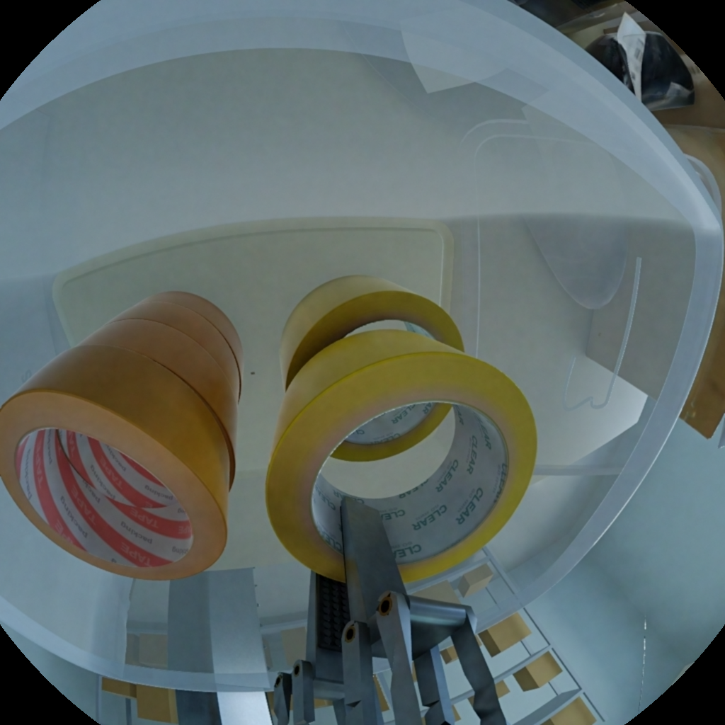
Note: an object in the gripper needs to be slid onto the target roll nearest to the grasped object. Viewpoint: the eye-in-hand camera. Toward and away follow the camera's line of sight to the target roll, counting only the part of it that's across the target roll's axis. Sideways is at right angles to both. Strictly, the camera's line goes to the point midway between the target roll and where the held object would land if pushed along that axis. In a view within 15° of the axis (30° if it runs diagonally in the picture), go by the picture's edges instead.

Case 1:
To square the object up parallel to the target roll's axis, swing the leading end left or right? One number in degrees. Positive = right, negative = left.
-1
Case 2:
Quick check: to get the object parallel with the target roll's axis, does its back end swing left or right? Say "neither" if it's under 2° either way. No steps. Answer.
neither
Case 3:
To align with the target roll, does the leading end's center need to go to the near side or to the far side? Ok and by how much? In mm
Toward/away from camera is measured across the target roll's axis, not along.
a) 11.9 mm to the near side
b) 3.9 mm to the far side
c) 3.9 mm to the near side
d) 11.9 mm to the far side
a
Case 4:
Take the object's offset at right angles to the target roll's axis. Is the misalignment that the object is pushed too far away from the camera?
Yes
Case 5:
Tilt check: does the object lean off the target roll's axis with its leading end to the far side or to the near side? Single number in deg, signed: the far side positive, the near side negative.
13
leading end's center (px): x=383, y=433
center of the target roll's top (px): x=384, y=388
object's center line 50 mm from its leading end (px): x=410, y=484
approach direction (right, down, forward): [-0.30, -0.40, 0.87]
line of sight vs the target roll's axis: 36°
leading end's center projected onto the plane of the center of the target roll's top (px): x=372, y=414
